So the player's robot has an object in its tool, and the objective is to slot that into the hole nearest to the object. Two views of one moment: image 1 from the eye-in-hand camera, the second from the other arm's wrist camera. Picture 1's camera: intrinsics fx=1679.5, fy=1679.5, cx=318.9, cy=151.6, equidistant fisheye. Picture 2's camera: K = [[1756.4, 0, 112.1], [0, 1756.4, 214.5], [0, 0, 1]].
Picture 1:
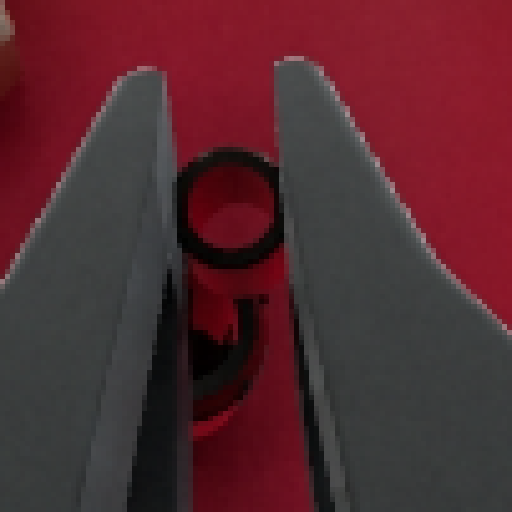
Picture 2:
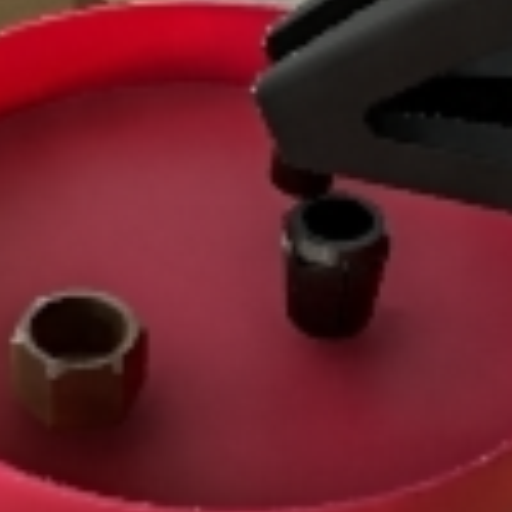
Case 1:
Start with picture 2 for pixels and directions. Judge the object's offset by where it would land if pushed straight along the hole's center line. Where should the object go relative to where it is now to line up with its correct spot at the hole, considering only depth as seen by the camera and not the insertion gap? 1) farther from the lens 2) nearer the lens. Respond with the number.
2
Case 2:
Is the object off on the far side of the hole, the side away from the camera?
Yes
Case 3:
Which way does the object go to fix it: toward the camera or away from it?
Toward the camera, 5.8 mm.
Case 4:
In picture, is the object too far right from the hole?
No
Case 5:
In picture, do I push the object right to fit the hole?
Yes
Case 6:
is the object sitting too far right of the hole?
no
